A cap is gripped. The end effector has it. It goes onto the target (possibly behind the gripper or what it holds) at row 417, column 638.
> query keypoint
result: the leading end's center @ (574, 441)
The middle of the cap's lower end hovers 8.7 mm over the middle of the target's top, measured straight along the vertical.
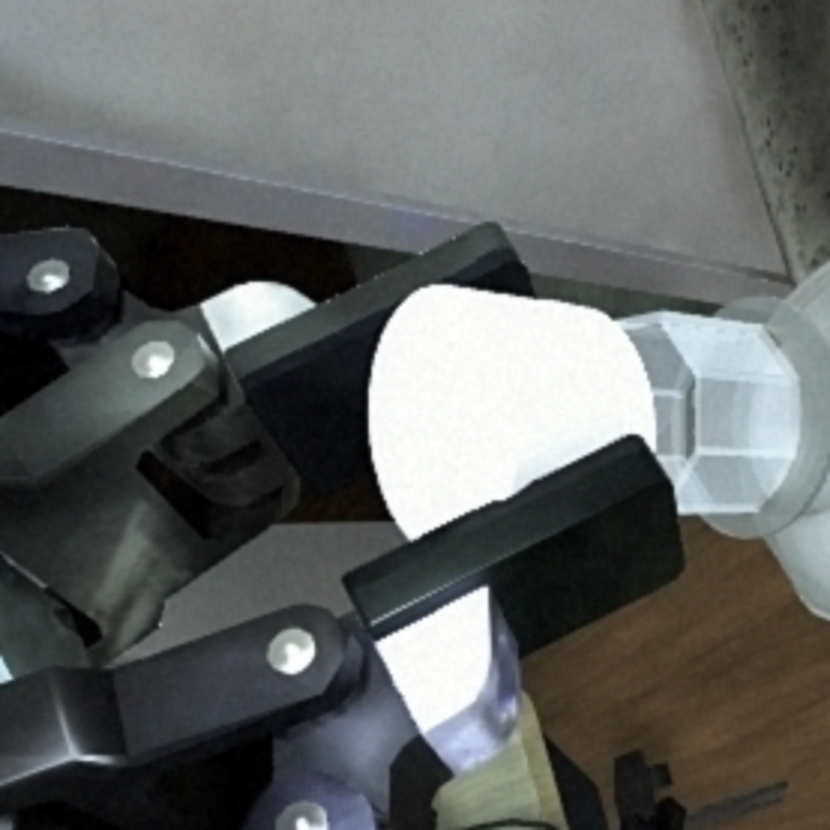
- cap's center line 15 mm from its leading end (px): (475, 433)
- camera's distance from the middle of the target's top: 14.7 cm
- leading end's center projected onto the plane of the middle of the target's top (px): (626, 443)
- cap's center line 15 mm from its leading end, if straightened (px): (473, 436)

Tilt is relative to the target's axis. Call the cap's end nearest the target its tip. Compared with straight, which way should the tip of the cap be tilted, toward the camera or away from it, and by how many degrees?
Toward the camera, 2°

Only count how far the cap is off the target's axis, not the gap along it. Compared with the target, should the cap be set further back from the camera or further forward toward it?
Further forward

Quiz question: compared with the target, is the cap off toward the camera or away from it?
Away from it
